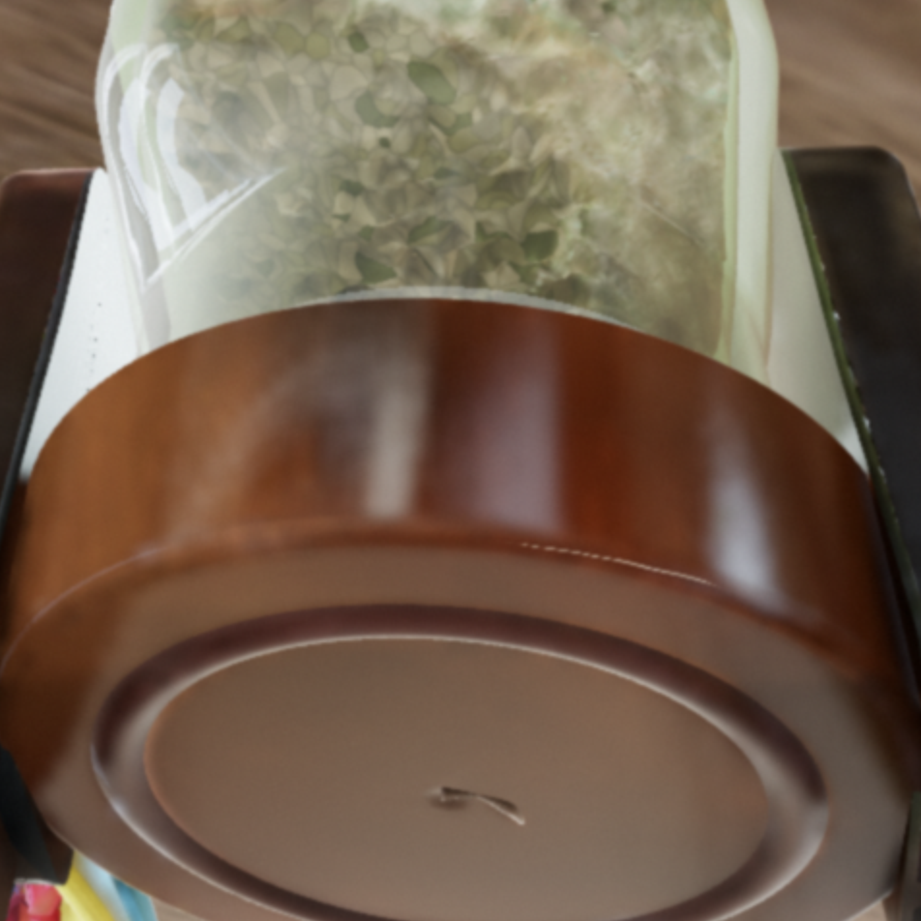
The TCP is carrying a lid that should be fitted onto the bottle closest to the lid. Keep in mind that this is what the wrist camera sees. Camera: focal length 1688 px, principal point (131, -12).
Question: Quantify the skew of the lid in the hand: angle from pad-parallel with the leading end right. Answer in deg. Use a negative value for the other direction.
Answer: 0

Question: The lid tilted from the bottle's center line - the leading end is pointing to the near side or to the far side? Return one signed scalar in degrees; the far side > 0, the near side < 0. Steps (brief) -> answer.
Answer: If it were straight, the lid would be seen about 53° from end-on
It's seen about 58° from end-on
Its tail end leans 58 - 53 = 5° to the far side, so its leading end points to the near side
Answer: -5

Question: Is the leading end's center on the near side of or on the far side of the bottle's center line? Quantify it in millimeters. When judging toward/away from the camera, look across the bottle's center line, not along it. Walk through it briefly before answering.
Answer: Leading end at (443, 570), bottle at (443, 528)
Gap along the axis ≈ 6.0 mm
Pushed straight on, it lands at (442, 480)
Its miss has a component of 48.5 px to the near side
Scale that way ≈ 11.51 px/mm
Offset = 48.5 / 11.51 = 4.2 mm
Answer: near side, 4.2 mm

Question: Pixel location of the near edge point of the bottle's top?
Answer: (440, 282)

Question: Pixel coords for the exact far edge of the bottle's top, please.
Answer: (446, 725)

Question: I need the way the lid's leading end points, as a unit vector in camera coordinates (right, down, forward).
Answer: [0.13, -0.64, 0.76]

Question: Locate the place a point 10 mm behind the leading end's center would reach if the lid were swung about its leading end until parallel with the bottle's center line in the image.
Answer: (446, 745)
